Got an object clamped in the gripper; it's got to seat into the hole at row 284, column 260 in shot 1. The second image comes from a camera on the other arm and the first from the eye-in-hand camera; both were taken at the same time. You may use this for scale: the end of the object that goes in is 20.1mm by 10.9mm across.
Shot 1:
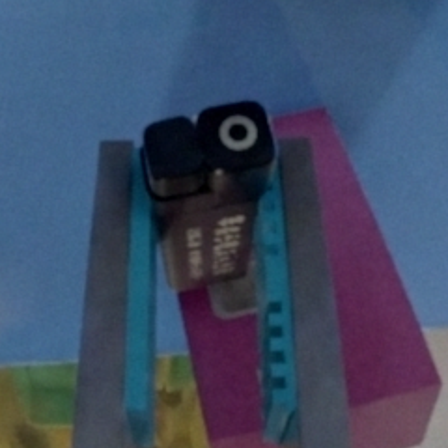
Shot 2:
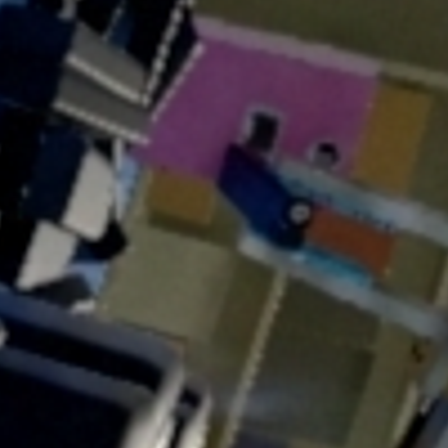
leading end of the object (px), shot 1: (205, 264)
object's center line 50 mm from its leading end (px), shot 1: (205, 199)
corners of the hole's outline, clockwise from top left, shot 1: (212, 275), (295, 255), (309, 294), (223, 315)
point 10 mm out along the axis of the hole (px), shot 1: (257, 260)
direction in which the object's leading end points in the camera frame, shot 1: [0.06, 0.26, 0.96]
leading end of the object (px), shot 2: (233, 167)
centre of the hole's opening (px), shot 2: (259, 139)
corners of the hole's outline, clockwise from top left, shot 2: (251, 109), (281, 117), (266, 169), (236, 162)
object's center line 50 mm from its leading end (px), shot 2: (272, 203)
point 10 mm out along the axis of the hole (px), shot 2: (256, 145)
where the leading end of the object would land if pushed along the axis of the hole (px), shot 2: (235, 165)
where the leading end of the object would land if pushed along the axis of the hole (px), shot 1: (207, 275)

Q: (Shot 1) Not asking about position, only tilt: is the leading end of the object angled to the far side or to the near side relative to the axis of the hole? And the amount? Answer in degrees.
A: far side, 22 degrees

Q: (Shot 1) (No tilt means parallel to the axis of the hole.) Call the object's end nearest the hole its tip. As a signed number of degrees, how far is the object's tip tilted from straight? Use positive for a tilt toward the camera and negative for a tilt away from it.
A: -22°

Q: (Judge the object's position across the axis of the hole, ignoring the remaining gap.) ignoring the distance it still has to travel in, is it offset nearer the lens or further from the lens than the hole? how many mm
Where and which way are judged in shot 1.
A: further from the lens, 5 mm

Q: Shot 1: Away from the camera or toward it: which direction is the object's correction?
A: Toward the camera.

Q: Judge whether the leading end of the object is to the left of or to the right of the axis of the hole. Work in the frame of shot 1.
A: left

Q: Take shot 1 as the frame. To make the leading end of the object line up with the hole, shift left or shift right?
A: right

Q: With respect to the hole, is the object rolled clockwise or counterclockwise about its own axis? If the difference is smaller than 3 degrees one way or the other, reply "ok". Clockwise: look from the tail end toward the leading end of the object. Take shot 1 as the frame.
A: ok

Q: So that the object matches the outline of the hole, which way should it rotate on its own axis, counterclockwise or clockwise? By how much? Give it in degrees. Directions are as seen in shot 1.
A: counterclockwise, 1 degree

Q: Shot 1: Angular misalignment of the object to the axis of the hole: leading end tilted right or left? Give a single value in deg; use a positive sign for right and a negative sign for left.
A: -4

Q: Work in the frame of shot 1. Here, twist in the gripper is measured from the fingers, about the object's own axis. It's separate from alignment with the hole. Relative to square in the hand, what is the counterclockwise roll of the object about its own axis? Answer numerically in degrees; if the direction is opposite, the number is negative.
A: 10

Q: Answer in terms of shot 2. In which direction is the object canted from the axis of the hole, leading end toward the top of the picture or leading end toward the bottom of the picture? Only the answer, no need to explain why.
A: up

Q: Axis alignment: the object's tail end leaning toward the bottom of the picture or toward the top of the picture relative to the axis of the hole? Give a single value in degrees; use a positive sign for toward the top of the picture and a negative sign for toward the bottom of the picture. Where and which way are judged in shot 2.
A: -3
